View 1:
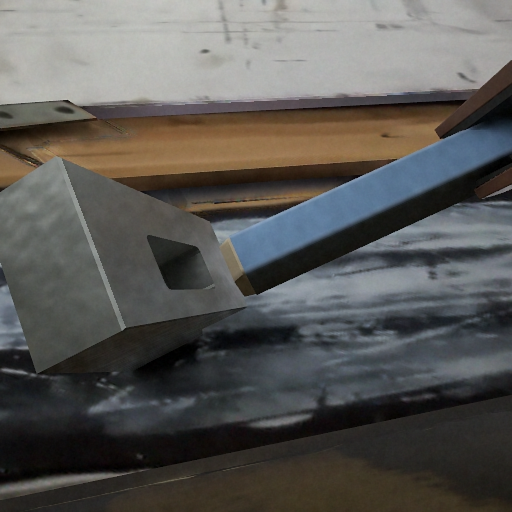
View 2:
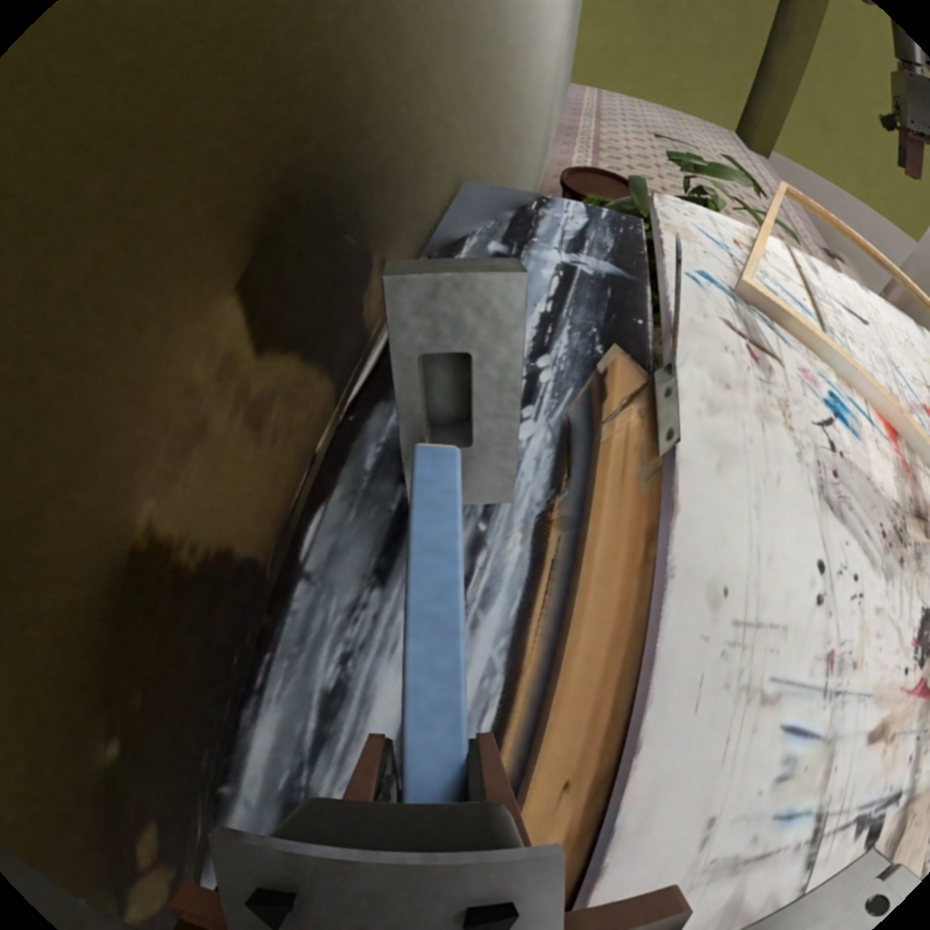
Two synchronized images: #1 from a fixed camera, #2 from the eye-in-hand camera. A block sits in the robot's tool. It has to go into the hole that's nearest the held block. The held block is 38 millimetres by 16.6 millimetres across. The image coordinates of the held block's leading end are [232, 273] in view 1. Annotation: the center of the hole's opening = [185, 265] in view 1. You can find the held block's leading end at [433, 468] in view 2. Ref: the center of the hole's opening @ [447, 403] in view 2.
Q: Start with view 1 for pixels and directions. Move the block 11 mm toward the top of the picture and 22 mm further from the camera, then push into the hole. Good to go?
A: No. That move goes the wrong way. Tilt the block's tail end 3 degrees toward the top of the picture and 13 degrees nearer to the camera, pivoting on its leading end. Roll it 8 degrees anticlockwise, as seen from its tail end. Shift the block 11 mm toward the top of the picture and 22 mm nearer to the camera. Then slide it straight in.

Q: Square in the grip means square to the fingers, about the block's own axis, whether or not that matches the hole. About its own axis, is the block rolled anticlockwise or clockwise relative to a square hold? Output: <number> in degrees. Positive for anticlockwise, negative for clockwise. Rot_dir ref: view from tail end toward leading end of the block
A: -6

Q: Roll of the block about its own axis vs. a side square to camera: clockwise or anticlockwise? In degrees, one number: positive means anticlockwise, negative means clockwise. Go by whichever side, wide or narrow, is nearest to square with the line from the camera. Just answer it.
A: -18

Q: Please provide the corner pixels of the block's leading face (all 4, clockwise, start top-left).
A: [217, 244], [231, 267], [245, 298], [233, 280]

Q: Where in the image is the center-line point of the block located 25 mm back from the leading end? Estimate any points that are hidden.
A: [288, 247]

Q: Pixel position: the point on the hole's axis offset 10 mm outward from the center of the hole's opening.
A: [209, 252]

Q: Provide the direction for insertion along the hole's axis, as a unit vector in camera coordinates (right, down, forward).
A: [-0.87, 0.45, 0.20]

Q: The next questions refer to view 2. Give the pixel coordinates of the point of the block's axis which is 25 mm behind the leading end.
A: [432, 525]

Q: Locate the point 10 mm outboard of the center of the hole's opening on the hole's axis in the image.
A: [446, 418]

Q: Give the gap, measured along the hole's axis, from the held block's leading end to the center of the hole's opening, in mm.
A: 8

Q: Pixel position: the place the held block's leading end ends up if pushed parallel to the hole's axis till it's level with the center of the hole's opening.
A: [434, 456]

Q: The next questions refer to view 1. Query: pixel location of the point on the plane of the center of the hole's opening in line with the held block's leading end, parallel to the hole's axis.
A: [216, 281]
